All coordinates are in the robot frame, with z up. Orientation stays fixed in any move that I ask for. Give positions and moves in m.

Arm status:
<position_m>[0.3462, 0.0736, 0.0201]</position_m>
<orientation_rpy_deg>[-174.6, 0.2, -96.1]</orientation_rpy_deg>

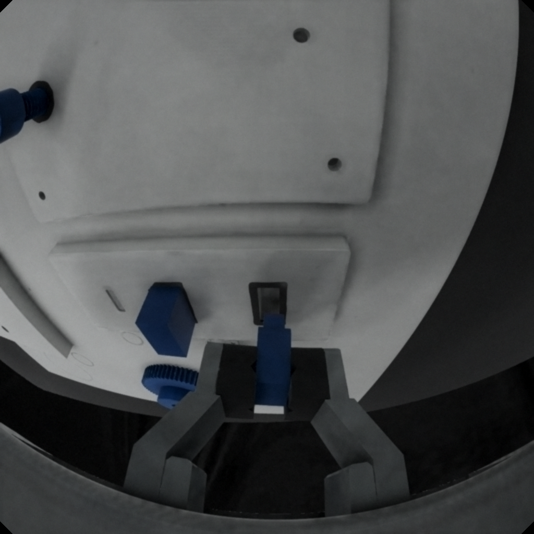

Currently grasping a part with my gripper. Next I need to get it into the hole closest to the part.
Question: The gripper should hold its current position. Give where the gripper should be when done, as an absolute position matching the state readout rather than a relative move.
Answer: [0.3462, 0.0736, 0.0201]
